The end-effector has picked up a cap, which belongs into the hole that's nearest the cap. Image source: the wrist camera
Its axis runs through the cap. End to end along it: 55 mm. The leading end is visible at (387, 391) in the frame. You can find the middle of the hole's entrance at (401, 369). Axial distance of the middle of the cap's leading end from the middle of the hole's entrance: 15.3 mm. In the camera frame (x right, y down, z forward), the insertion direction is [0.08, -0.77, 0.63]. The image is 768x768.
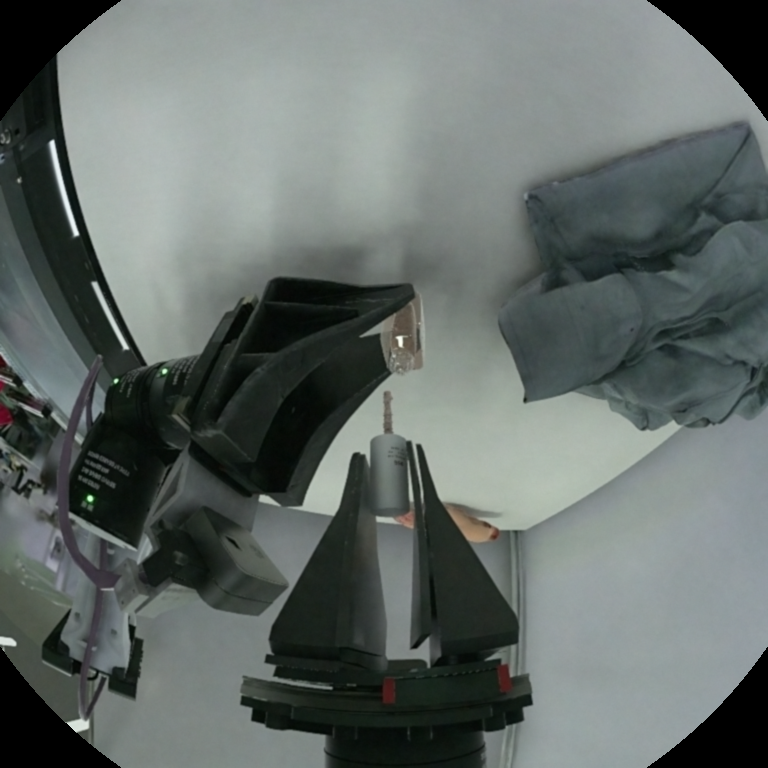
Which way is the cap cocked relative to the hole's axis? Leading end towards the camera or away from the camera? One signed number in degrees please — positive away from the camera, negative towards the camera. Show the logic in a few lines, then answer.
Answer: Leading end at (387, 391)
50 mm back along its center line: (389, 501)
If it were straight, that would be at (376, 500)
The difference has a component of 0.9 px away from the camera
At about 0.85 px/mm, that's 0.9 / 0.85 = 1.1 mm
Its rear end leans asin(1.1 / 50) = 1° that way, so its leading end points towards the camera
Answer: -1
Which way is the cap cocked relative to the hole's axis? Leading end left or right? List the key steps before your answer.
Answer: Leading end at (387, 391)
50 mm back along its center line: (389, 501)
If it were straight, that would be at (376, 500)
The difference has a component of 13.2 px right
At about 2.77 px/mm, that's 13.2 / 2.77 = 4.8 mm
Its rear end leans asin(4.8 / 50) = 6° that way, so its leading end points left
Answer: Left
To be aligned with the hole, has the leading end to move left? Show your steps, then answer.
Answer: Leading end at (387, 391), hole at (401, 369)
Gap along the axis ≈ 15.3 mm
Pushed straight in, it lands at (389, 366)
Its miss has a component of 11.7 px left
Scale that way ≈ 2.1 px/mm
Offset = 11.7 / 2.1 = 5.6 mm
Answer: No
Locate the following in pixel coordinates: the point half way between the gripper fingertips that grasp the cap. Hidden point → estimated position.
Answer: (392, 477)
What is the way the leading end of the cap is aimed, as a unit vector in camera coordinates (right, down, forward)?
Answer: [-0.01, -0.79, 0.62]
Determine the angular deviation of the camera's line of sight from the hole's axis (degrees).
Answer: 48°
